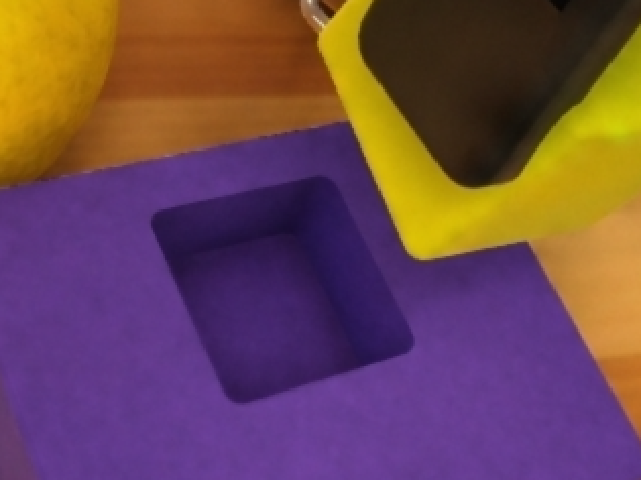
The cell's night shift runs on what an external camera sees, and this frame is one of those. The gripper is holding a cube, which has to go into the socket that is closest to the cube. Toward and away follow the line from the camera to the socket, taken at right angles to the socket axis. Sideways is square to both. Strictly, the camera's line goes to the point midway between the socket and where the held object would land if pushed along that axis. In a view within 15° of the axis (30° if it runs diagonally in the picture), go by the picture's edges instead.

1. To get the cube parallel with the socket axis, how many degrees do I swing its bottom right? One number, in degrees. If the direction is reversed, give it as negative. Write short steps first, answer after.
Bottom at [451, 138]
10 mm back along its center line: [503, 92]
If it were straight, that would be at [490, 85]
The difference has a component of 15.3 px right
At about 9.17 px/mm, that's 15.3 / 9.17 = 1.7 mm
Its upper end leans asin(1.7 / 10) = 10° that way, so its bottom points left
Final answer: 10
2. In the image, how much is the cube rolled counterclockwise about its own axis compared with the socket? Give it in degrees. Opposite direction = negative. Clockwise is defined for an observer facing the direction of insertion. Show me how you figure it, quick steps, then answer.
Across its bottom, its midline runs from [403, 33] to [502, 249]
Matched to the socket, that would run from [403, 33] to [503, 249]
So it's rolled about 0°
Final answer: 0
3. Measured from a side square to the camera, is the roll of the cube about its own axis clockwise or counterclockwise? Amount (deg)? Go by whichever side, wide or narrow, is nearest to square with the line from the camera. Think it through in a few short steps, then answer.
Across its bottom, its midline runs from [403, 33] to [502, 249]
Square to the camera, that would run from [369, 44] to [534, 232]
So it's rolled about 24° clockwise
Final answer: 24 degrees clockwise
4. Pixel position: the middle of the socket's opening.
[283, 281]
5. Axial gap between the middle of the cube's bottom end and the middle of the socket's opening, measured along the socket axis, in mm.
38.8 mm
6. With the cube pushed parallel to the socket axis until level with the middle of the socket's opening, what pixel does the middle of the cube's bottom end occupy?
[335, 296]
